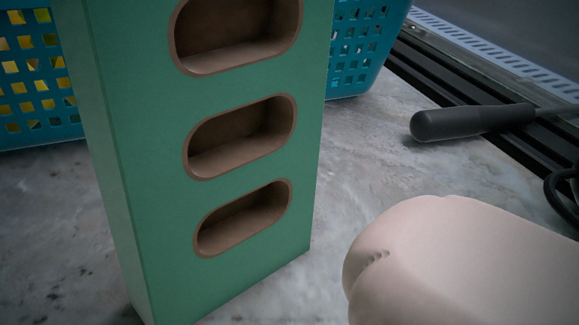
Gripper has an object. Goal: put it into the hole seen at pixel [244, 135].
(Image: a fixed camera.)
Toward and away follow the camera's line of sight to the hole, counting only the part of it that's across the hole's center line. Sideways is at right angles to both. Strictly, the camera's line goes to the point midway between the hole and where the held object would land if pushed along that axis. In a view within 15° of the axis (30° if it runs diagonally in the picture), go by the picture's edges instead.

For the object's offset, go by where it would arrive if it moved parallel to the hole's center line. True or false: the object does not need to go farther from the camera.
False
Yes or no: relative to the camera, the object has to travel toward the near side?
No
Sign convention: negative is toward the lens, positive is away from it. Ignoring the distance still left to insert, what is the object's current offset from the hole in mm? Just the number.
-16.1
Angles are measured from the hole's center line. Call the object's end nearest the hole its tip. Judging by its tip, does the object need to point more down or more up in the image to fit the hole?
up
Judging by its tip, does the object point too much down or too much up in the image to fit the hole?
down
